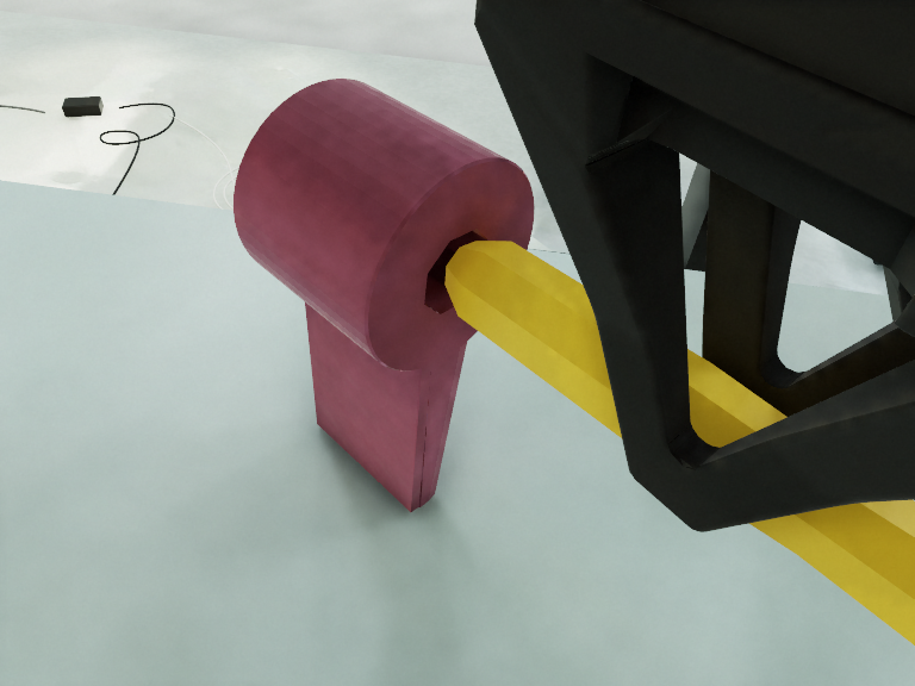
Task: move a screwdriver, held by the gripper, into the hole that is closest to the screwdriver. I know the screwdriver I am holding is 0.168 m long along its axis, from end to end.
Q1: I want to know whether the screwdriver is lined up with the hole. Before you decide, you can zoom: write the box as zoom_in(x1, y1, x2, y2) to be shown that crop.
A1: zoom_in(360, 170, 660, 470)
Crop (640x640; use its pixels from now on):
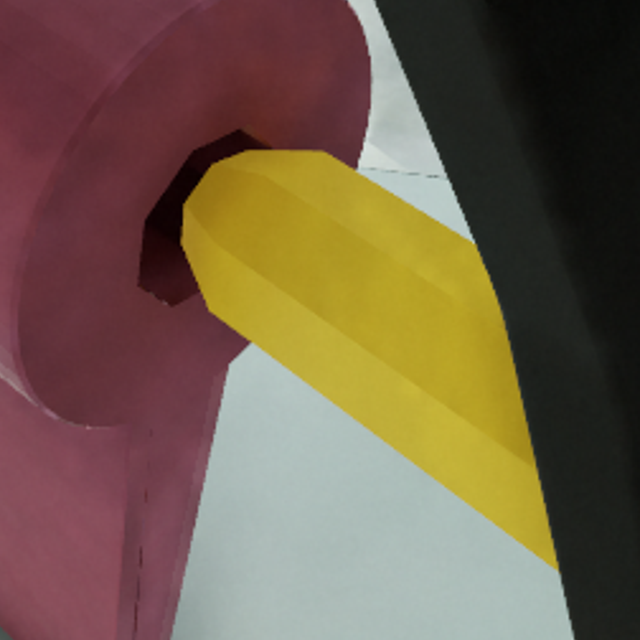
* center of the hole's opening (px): [209, 218]
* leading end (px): [225, 206]
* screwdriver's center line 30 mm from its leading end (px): [454, 361]
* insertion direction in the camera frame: [-0.71, -0.53, 0.46]
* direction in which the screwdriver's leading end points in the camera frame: [-0.65, -0.51, 0.56]
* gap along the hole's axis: 1 mm
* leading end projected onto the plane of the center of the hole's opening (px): [218, 201]
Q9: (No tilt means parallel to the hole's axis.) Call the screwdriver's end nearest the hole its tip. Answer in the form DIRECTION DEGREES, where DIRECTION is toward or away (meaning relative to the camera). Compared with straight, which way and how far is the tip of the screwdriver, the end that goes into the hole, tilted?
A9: away 7
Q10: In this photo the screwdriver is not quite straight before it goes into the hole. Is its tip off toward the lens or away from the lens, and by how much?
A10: Away from the lens, 7°
